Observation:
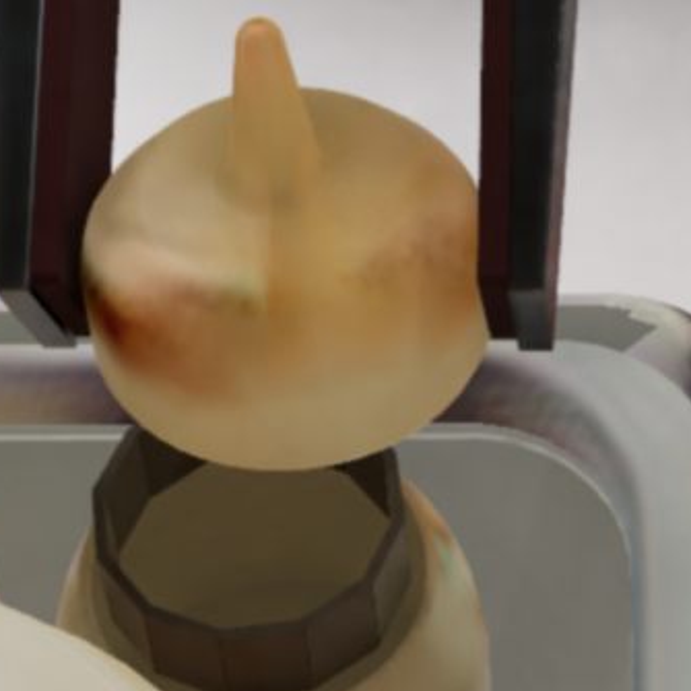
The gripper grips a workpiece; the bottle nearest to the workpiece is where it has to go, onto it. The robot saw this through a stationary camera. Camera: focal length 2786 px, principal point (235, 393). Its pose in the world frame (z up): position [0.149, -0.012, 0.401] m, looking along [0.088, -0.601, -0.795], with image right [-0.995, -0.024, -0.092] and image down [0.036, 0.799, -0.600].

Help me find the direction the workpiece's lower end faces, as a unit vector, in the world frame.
[-0.01, 0.08, -1.00]
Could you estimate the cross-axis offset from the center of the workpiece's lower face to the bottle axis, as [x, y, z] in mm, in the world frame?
[7.7, 0.9, 0.0]
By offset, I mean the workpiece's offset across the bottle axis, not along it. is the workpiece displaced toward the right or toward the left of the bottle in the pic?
toward the right
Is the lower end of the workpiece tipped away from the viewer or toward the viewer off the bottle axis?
toward
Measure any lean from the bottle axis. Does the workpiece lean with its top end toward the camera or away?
away
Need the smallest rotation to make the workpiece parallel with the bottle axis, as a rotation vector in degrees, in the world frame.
[-5, 0, 0]
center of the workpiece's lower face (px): (292, 322)
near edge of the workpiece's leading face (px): (315, 474)
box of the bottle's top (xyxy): [91, 378, 405, 639]
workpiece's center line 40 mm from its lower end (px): (258, 35)
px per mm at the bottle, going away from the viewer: 7.1
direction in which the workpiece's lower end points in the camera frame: [0.10, 0.66, 0.74]
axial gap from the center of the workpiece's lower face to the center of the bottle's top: 32 mm
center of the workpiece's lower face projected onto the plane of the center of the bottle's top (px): (313, 495)
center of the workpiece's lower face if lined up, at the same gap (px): (220, 331)
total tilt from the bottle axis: 5°
